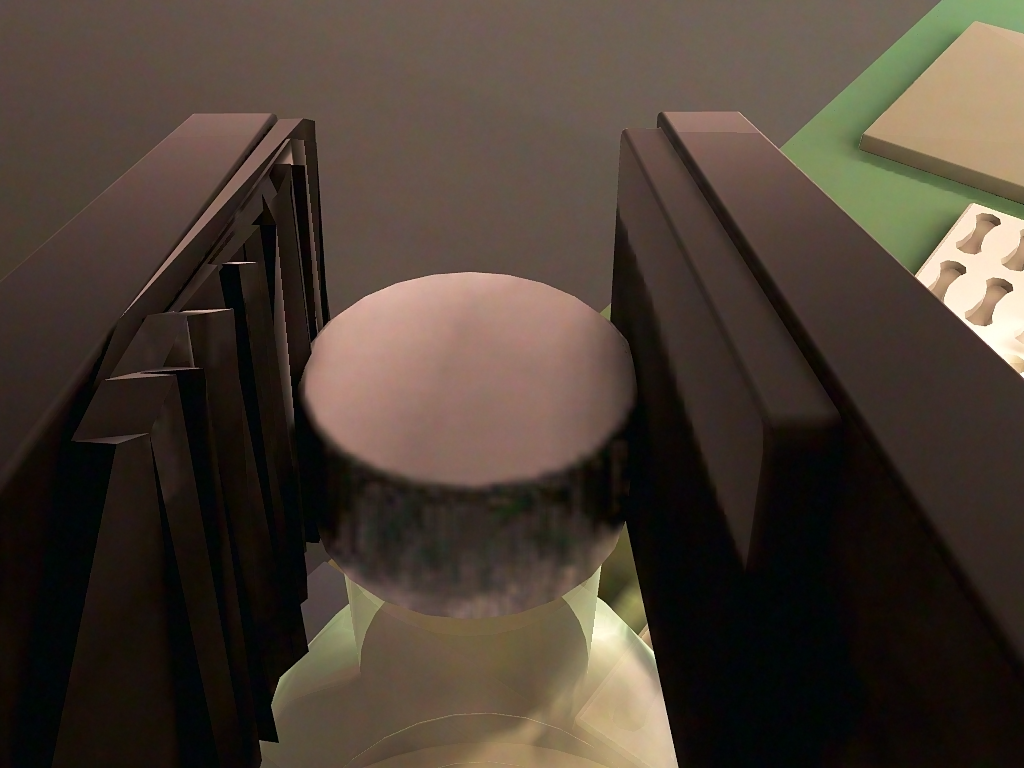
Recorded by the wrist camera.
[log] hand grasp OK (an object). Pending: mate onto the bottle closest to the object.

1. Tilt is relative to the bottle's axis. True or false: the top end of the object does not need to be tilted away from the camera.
True

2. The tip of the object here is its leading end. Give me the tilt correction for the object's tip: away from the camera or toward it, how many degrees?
Away from the camera, 2°

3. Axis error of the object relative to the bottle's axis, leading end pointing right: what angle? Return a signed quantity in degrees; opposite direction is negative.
0
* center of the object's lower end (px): [471, 497]
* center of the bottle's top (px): [472, 520]
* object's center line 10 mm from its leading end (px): [470, 405]
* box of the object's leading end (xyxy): [314, 394, 625, 628]
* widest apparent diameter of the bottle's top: 267 px
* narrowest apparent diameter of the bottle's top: 209 px
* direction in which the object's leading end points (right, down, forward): [-0.02, 0.76, 0.65]
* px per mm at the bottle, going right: 12.1
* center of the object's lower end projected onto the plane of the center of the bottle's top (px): [471, 522]
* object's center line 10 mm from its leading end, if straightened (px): [469, 409]
